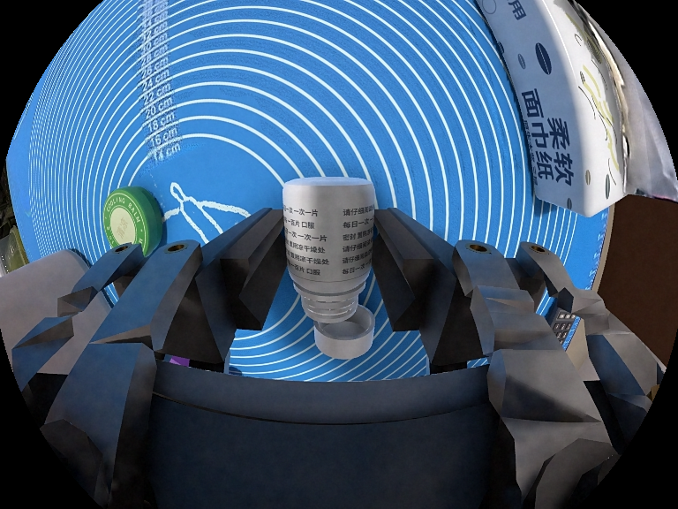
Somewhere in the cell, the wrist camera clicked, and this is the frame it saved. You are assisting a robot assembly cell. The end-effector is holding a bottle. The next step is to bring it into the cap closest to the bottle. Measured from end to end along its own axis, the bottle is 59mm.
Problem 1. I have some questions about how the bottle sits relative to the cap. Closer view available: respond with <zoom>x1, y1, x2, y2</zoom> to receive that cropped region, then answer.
<zoom>210, 160, 440, 390</zoom>
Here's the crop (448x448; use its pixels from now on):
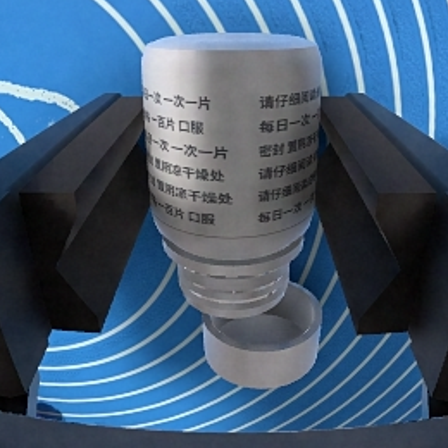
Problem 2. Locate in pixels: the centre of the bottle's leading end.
[233, 287]
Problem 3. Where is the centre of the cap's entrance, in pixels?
[262, 309]
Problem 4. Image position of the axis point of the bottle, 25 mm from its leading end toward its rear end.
[232, 193]
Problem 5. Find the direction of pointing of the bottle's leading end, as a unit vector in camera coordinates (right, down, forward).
[-0.01, 0.93, 0.38]
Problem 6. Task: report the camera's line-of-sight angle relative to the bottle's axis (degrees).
55
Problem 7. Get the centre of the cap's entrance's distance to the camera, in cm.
12.4 cm
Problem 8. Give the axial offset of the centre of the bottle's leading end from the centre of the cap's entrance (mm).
10.1
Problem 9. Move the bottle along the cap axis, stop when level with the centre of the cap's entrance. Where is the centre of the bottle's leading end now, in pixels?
[234, 318]
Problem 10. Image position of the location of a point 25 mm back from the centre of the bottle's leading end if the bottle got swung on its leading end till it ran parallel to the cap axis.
[232, 194]
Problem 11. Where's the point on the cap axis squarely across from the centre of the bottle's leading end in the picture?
[262, 278]
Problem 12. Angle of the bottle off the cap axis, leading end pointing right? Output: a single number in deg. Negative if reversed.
0
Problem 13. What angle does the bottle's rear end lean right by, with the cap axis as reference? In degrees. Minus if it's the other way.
0
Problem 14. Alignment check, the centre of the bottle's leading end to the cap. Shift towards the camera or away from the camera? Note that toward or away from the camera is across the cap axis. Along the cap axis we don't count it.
Away
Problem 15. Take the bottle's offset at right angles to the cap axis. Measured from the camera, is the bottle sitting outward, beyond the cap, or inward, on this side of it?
Inward
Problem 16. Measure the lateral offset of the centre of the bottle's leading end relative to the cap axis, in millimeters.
8.2
